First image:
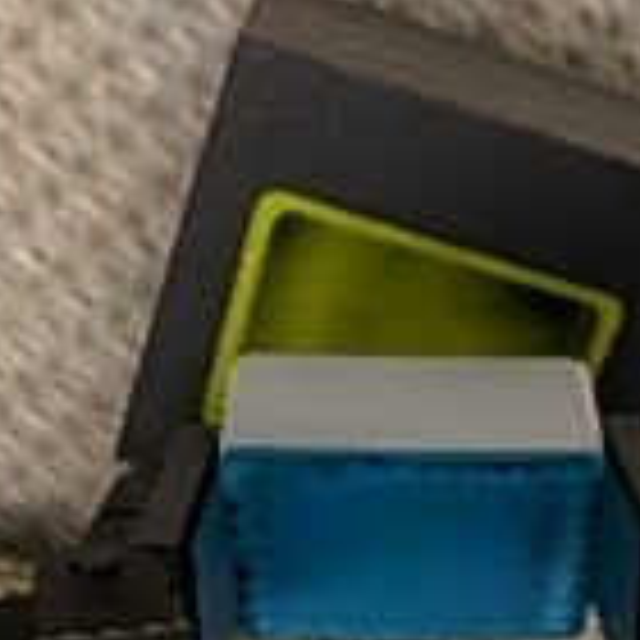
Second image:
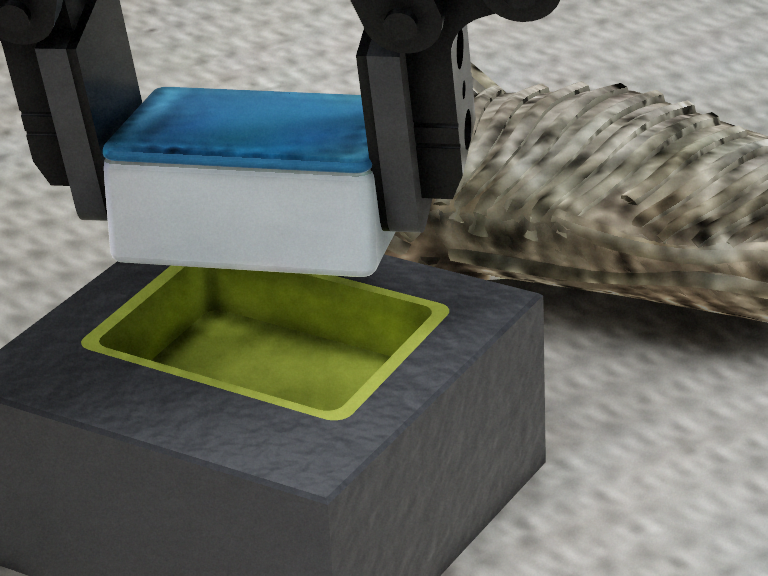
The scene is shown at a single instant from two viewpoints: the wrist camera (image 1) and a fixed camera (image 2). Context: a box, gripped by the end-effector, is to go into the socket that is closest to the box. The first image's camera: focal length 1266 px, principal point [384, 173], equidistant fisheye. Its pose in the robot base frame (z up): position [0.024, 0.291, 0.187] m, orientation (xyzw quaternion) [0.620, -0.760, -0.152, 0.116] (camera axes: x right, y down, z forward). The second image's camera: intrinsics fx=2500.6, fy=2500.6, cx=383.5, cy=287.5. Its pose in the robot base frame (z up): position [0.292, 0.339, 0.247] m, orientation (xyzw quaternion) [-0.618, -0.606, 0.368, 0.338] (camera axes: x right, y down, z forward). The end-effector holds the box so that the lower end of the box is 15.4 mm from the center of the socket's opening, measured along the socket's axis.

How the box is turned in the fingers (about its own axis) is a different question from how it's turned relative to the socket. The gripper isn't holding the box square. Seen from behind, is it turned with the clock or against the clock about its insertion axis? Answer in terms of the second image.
It's turned with the clock.

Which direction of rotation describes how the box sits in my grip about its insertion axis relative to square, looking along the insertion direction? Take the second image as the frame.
Clockwise

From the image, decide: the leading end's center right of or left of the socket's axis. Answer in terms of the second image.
Right

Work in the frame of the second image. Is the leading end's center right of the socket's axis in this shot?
Yes

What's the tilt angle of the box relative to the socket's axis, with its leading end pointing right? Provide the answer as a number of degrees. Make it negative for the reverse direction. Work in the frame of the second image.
-1.2

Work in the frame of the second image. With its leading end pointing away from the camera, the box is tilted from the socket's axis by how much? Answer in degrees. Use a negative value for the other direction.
-7.4

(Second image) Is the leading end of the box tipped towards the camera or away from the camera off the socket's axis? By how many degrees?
Towards, 7.4°

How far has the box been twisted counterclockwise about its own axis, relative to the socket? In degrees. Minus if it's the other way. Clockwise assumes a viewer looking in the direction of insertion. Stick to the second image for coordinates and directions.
17.3

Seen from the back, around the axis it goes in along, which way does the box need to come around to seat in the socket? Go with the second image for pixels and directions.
Clockwise

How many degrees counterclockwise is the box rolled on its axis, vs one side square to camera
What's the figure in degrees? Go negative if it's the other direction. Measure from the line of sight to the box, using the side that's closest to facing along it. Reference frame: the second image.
-17.5

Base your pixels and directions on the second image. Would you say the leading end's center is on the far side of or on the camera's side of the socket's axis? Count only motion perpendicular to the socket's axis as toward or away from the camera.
Far side

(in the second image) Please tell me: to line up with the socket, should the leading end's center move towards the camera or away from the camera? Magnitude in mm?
Towards, 3.4 mm

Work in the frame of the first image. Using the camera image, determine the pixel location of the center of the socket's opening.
[407, 367]

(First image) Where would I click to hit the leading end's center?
[410, 449]

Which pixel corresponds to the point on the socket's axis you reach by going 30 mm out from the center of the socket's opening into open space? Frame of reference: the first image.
[408, 495]

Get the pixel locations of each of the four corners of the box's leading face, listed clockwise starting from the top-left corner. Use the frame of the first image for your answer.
[232, 348], [595, 353], [566, 535], [244, 532]

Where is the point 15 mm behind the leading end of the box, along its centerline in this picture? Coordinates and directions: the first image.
[412, 531]

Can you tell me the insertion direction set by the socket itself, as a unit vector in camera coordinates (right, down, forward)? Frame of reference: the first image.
[0.01, -0.38, 0.93]

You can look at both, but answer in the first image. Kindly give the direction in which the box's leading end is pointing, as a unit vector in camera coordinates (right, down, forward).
[-0.01, -0.49, 0.87]

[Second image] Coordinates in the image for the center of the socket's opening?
[266, 326]

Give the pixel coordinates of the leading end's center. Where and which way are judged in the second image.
[263, 235]

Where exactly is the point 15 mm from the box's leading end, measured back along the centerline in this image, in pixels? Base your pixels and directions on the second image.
[258, 149]

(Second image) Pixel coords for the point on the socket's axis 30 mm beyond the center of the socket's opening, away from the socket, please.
[253, 166]

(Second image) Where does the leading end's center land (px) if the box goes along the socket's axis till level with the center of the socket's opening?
[269, 315]

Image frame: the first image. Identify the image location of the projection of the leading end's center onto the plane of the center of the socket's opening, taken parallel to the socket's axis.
[409, 388]

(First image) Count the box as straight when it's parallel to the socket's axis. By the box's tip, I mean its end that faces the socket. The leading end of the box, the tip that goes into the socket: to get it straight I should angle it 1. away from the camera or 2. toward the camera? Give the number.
1

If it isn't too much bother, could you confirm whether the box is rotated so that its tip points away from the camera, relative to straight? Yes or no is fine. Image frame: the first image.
No
